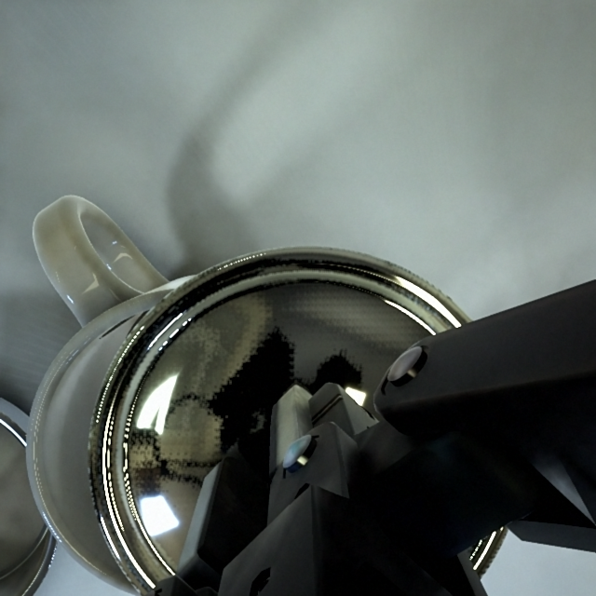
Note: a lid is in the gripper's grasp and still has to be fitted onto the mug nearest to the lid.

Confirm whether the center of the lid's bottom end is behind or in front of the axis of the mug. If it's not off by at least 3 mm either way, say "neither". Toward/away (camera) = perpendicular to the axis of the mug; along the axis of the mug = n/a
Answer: neither
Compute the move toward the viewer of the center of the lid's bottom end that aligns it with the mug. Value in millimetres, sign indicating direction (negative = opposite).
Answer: -1
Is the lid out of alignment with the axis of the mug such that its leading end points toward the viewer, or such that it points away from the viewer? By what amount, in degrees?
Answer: 1° toward
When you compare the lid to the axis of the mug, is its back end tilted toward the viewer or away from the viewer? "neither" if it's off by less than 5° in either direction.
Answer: neither
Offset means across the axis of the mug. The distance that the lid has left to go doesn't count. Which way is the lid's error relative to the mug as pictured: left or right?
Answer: Right
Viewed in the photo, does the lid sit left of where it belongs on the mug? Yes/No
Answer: No
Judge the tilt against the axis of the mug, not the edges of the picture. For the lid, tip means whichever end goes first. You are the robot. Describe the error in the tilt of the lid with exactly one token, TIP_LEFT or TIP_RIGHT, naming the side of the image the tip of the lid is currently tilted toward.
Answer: TIP_RIGHT
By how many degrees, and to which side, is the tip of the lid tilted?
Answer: 5° to the right
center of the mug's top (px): (194, 450)
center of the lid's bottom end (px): (306, 460)
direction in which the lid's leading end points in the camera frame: [-0.02, -0.10, 0.99]
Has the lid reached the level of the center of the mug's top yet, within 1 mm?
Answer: no
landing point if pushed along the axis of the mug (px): (299, 438)
